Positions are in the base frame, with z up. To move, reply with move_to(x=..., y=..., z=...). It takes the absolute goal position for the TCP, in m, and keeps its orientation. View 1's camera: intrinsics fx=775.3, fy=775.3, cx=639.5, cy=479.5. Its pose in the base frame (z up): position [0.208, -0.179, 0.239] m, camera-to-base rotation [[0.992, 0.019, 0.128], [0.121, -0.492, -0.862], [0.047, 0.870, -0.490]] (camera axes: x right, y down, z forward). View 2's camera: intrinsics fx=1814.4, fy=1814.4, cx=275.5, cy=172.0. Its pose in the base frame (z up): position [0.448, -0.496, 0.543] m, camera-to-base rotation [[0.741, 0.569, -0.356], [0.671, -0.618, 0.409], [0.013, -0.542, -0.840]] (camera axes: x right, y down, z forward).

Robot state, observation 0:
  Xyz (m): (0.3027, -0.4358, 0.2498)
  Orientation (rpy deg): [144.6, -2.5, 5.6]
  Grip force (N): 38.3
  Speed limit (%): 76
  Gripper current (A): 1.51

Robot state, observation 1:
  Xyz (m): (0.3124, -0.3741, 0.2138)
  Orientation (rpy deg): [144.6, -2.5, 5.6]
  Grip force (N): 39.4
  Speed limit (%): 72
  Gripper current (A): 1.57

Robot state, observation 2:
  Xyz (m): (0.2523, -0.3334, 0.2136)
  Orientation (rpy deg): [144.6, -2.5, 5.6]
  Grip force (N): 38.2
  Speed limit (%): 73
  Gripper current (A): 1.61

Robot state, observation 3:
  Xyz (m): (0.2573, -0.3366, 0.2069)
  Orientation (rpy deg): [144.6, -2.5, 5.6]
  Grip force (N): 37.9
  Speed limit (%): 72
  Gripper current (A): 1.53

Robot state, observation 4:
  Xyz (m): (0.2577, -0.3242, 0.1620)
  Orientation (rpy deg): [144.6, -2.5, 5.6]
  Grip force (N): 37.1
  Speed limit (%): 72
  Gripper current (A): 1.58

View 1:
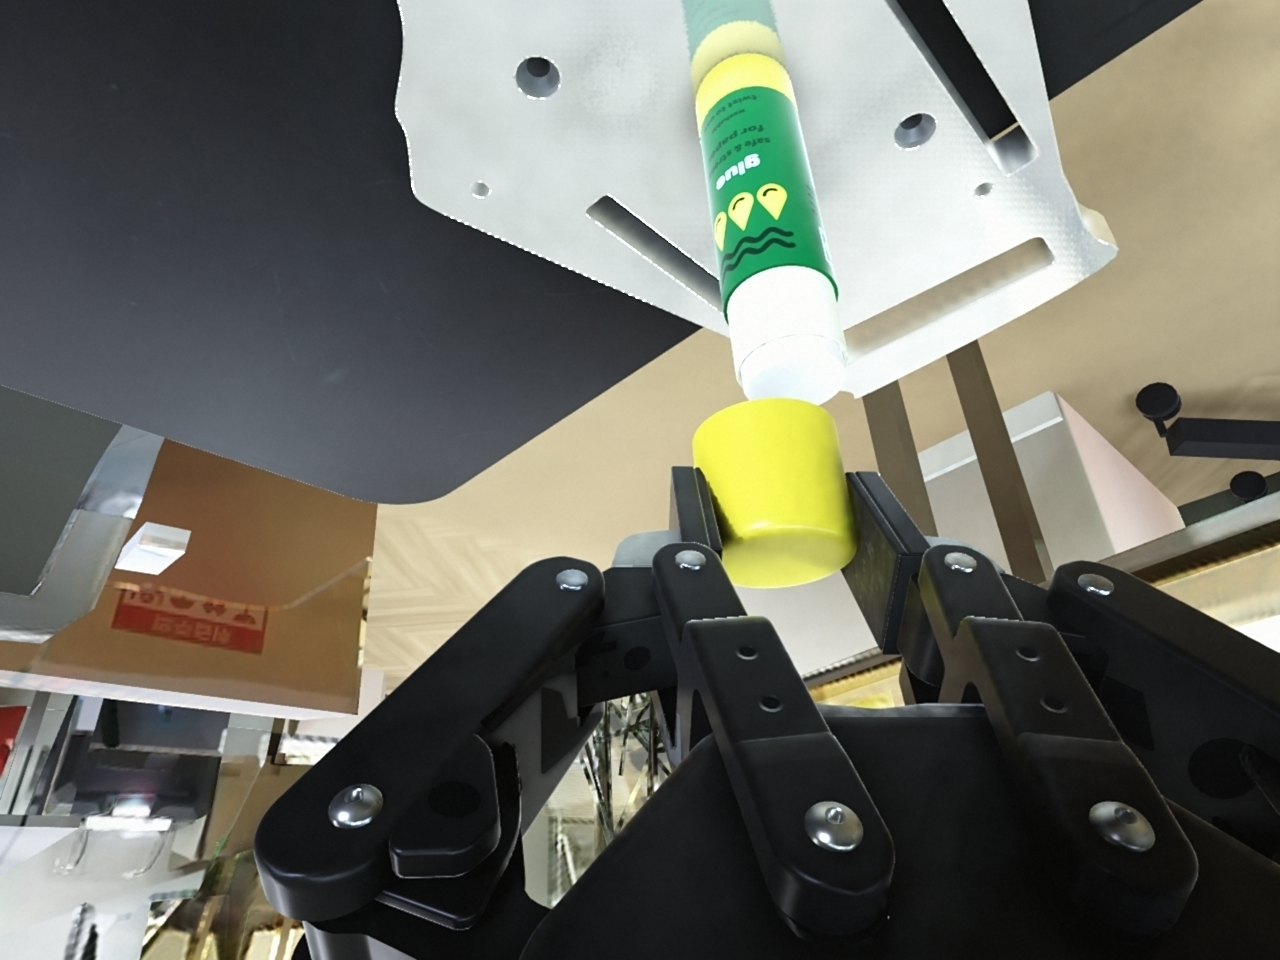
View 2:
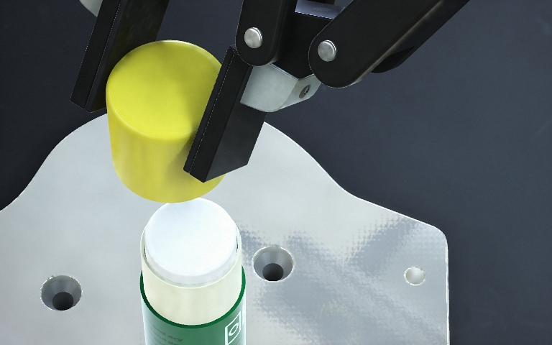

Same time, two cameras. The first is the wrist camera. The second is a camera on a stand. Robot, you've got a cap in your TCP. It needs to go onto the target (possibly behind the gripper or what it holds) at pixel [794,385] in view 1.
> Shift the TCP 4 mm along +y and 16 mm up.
move_to(x=0.2577, y=-0.3202, z=0.1780)
